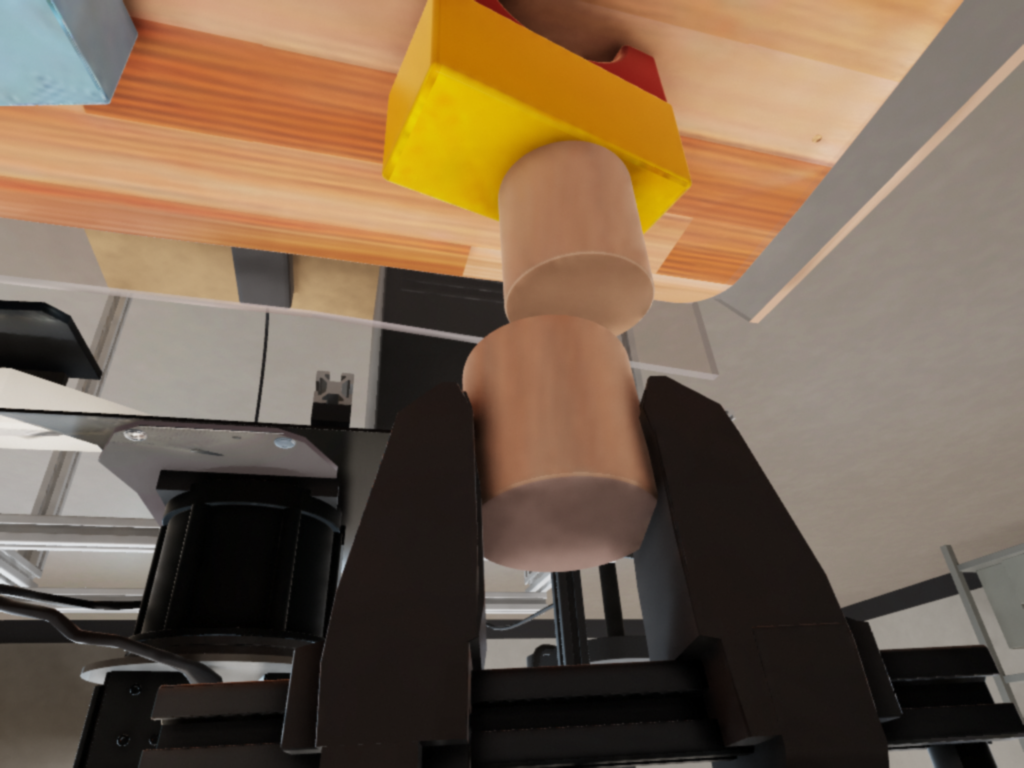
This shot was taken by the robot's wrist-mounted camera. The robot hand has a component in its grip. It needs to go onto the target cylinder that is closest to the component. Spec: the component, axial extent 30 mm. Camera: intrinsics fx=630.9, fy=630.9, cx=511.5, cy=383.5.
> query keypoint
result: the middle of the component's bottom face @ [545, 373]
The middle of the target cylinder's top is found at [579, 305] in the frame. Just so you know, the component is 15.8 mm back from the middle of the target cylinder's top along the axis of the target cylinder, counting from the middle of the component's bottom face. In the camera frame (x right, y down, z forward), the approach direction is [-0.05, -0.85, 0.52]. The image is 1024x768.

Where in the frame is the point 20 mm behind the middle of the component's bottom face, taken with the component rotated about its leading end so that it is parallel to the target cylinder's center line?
[555, 479]
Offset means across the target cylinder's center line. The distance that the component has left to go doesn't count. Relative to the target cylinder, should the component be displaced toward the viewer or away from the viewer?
Away from the viewer
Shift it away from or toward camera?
Away
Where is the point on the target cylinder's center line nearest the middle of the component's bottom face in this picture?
[589, 375]
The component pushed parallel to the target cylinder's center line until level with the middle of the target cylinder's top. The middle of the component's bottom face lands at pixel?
[538, 303]
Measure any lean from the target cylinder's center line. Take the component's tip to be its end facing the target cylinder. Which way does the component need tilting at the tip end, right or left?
Right
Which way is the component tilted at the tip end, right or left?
Left
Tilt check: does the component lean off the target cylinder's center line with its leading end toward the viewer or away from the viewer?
Away
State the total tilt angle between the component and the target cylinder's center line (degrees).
9.8
